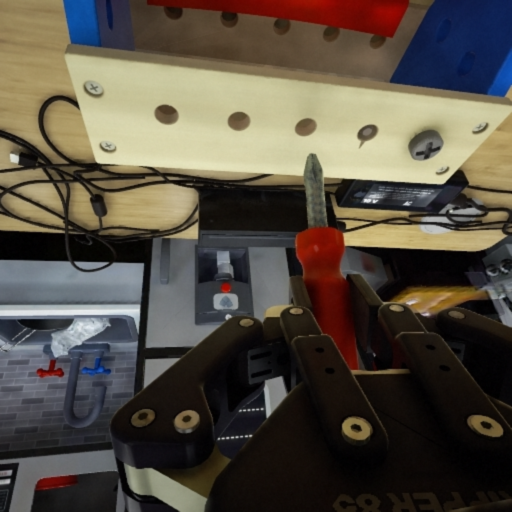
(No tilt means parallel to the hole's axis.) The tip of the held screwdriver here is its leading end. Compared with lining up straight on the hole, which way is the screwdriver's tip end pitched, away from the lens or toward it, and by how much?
Toward the lens, 7°

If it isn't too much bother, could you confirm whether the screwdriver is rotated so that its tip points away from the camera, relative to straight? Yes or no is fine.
No

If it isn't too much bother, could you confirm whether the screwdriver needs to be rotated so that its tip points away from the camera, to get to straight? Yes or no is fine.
Yes

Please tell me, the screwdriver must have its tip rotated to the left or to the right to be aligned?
To the left.

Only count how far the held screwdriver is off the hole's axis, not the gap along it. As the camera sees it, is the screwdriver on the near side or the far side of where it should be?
the far side
